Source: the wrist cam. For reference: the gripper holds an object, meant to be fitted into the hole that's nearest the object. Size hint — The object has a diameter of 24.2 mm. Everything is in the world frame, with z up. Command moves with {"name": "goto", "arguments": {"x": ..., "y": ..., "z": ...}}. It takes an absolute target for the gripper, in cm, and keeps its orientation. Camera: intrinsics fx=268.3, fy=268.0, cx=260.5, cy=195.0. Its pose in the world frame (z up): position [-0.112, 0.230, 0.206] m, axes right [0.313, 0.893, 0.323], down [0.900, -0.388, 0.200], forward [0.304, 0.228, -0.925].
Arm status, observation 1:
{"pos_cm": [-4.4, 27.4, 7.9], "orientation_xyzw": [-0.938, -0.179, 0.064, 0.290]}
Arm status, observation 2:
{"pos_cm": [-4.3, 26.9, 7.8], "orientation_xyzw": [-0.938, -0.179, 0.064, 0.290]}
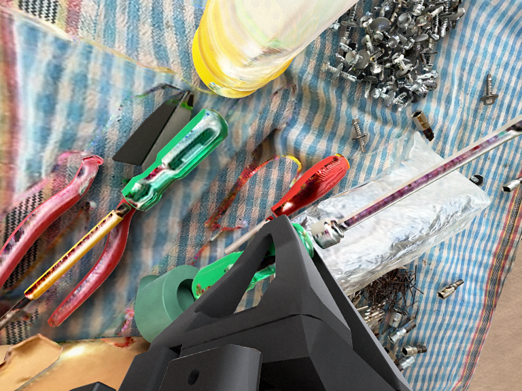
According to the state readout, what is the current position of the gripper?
[-4.3, 26.9, 7.8]
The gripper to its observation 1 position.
{"name": "goto", "arguments": {"x": -4.4, "y": 27.4, "z": 7.9}}
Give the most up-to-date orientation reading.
[-0.938, -0.179, 0.064, 0.290]
